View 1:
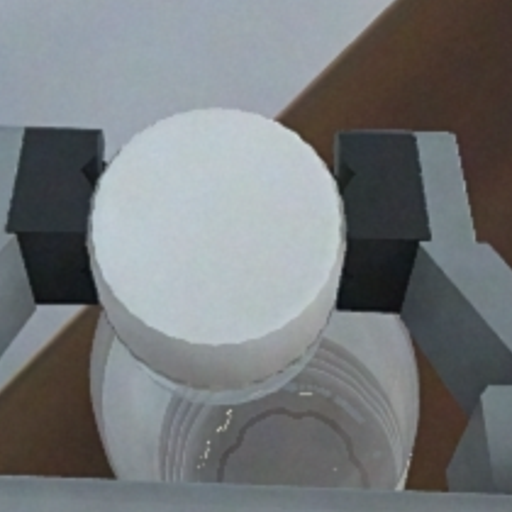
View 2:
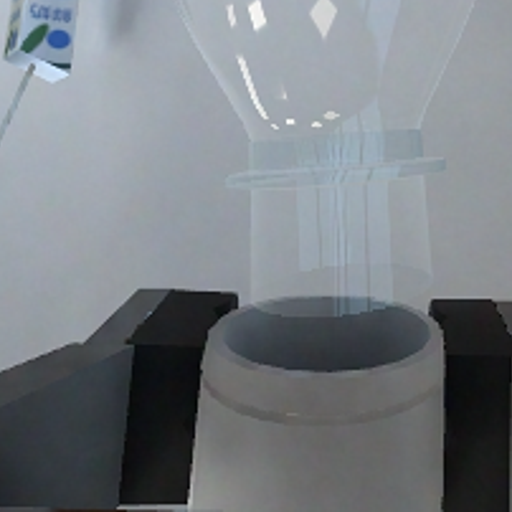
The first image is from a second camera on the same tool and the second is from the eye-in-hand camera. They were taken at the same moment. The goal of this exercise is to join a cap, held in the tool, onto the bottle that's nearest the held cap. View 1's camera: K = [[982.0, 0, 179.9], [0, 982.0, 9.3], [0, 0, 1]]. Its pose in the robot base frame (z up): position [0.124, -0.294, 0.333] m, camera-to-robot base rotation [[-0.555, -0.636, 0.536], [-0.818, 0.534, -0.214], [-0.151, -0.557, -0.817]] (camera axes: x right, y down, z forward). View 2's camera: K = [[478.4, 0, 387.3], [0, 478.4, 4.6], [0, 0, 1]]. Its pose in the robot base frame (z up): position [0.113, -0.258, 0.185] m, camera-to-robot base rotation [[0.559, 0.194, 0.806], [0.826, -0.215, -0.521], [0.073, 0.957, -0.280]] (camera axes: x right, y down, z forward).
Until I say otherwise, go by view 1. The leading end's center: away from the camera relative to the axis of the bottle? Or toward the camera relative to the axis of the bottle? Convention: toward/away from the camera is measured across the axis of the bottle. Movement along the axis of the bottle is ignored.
toward

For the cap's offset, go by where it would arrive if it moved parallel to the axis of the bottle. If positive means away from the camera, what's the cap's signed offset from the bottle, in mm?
-4.5 mm

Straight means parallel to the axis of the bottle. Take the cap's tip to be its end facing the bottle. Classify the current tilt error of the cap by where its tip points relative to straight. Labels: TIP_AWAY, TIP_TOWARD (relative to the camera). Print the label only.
TIP_AWAY

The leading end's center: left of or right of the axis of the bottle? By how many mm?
right, 0.4 mm

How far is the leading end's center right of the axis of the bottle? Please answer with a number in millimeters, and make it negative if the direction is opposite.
0.4

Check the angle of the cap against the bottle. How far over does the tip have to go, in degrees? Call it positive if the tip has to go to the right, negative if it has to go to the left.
+6°

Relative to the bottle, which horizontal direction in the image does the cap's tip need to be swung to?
Right
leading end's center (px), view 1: [217, 270]
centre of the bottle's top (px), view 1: [219, 285]
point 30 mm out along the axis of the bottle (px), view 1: [190, 205]
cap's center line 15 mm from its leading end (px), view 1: [215, 227]
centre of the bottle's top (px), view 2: [339, 179]
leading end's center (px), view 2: [328, 326]
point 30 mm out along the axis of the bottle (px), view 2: [348, 413]
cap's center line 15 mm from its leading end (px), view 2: [320, 464]
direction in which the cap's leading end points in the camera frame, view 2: [0.03, -0.96, 0.29]
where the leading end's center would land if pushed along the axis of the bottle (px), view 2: [323, 182]
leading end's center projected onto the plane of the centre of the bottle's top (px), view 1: [232, 312]

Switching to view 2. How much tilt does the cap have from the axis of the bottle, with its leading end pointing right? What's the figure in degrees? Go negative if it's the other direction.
6

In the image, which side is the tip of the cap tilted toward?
Right

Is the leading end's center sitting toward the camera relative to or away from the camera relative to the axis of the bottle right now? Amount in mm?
toward, 3.9 mm

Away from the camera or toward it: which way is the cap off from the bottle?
toward
